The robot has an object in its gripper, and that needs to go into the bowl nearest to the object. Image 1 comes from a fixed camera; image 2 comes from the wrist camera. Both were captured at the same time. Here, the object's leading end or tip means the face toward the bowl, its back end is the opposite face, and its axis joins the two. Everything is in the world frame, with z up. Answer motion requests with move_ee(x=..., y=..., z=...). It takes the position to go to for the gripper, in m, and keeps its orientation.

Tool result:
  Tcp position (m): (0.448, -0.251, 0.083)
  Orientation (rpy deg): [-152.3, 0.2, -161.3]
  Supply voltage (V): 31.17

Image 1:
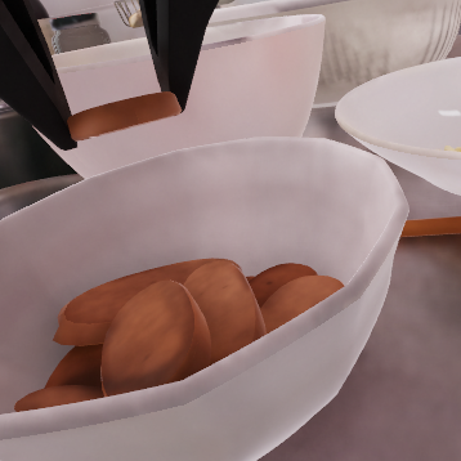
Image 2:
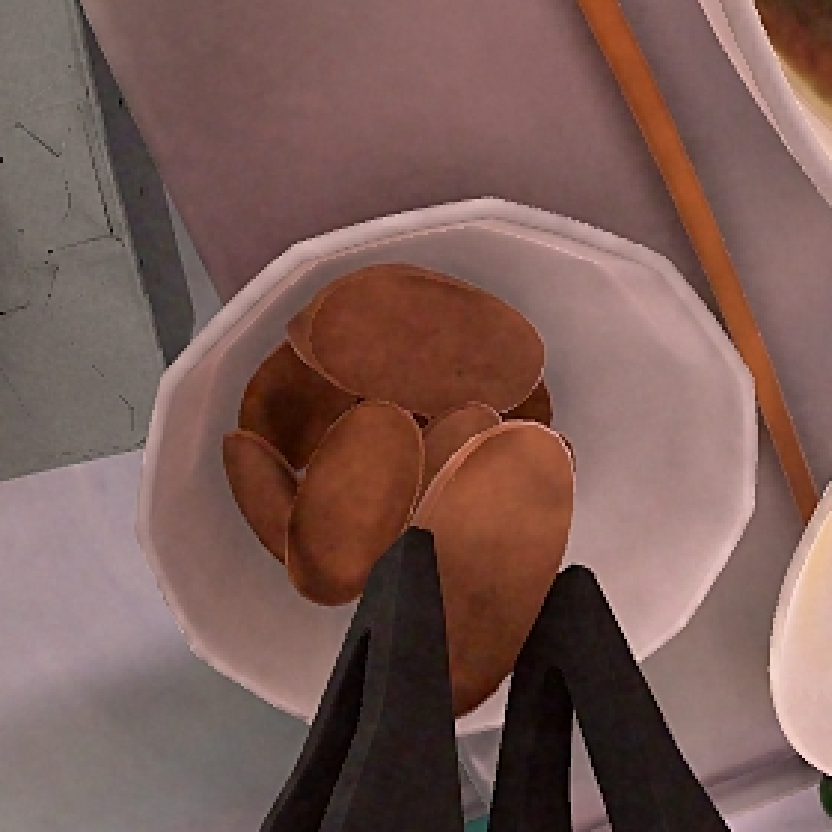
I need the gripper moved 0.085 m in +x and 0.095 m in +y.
move_ee(x=0.533, y=-0.156, z=0.083)
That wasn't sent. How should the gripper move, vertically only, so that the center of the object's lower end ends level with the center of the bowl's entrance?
move_ee(x=0.448, y=-0.251, z=0.059)
